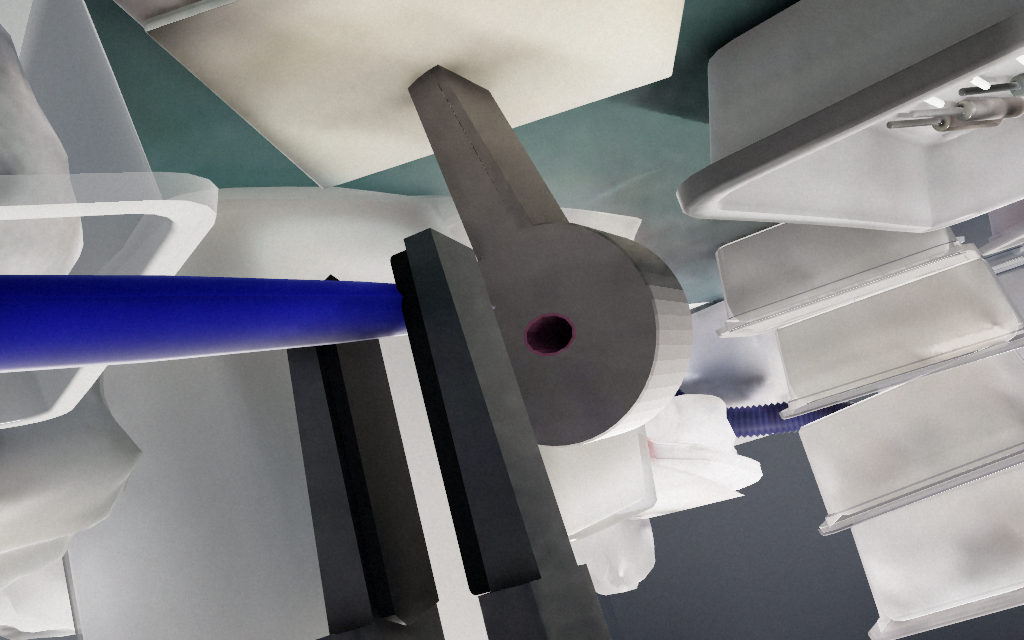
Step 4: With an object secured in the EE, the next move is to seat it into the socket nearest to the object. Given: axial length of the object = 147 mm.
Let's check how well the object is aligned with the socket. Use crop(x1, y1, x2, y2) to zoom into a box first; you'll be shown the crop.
crop(470, 220, 630, 380)
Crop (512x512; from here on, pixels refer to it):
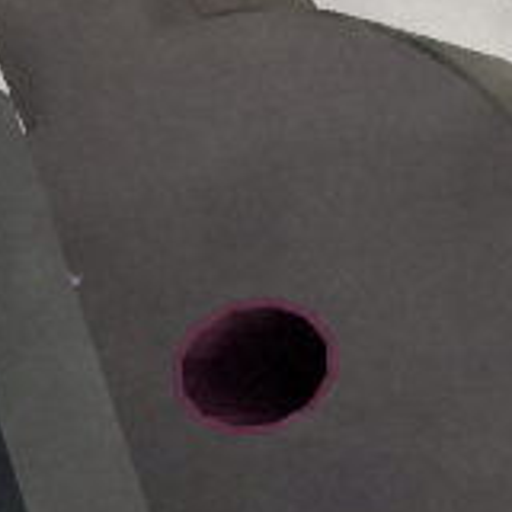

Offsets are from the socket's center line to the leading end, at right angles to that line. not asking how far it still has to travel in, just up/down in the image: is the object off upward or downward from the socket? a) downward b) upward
b

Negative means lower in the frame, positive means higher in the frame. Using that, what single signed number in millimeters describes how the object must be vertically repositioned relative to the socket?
-5 mm

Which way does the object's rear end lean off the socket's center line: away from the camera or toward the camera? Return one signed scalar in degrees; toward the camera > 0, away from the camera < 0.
8

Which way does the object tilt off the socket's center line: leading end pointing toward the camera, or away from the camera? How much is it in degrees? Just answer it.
away, 8 deg

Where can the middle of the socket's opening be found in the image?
[253, 366]

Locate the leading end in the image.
[75, 280]

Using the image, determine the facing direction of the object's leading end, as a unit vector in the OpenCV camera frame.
[0.33, -0.03, 0.94]

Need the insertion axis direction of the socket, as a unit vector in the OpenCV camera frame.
[0.45, 0.02, 0.89]

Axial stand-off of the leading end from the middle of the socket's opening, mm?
25 mm

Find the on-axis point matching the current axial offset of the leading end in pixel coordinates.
[72, 366]
